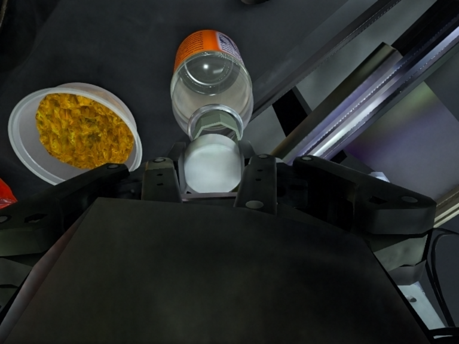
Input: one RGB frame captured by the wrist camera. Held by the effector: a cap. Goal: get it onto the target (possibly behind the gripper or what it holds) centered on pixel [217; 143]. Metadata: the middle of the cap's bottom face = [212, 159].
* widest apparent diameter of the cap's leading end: 58 px
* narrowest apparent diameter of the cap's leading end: 50 px
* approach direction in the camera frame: [-0.09, -0.62, 0.78]
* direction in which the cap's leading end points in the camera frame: [-0.08, -0.55, 0.83]
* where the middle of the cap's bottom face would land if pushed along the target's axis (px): [212, 155]
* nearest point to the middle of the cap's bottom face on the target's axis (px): [217, 147]
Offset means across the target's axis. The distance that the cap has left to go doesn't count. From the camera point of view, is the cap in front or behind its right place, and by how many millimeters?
Behind, 9 mm
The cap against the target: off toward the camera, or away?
away
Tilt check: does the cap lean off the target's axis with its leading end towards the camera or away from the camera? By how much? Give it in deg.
5.0° away
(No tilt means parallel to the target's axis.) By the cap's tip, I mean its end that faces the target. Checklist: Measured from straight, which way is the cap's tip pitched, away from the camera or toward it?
The tip is pitched 5.0° away from the camera.
